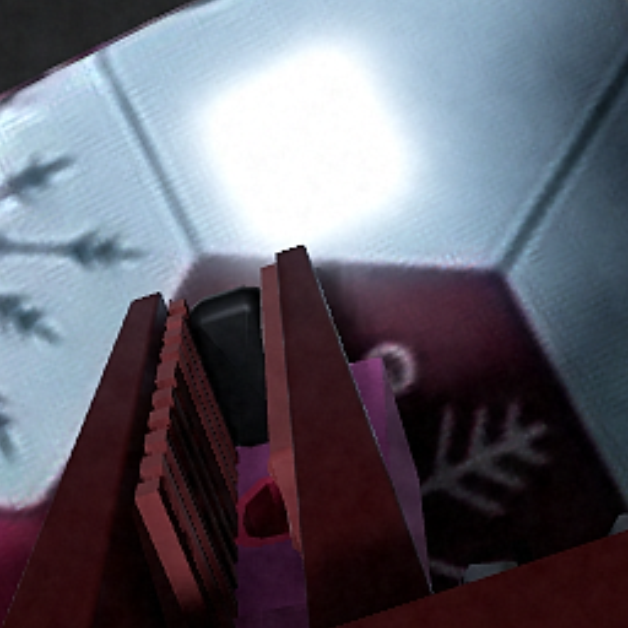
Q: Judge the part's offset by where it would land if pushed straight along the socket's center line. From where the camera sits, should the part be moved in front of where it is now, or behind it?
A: behind

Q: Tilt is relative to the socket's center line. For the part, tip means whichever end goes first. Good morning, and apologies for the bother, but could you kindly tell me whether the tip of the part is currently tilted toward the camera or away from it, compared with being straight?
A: Toward

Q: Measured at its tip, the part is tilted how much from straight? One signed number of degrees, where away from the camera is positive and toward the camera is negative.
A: -9°
